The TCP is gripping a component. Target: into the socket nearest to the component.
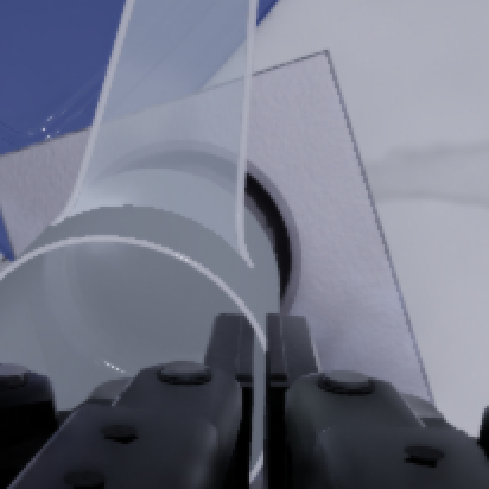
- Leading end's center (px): (160, 280)
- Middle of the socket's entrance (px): (180, 258)
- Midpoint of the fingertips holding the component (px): (259, 383)
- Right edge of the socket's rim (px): (291, 261)
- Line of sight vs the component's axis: 22 deg
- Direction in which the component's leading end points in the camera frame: [0.19, -0.27, 0.94]
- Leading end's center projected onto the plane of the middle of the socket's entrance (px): (175, 266)
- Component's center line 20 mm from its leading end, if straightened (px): (142, 295)

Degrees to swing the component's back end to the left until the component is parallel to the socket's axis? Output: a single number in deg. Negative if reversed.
0

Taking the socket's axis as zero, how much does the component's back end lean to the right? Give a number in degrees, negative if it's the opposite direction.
0

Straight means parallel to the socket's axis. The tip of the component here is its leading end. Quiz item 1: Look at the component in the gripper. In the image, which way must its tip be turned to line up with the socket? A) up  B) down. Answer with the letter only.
B

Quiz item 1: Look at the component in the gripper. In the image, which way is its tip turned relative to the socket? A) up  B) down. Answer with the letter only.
A
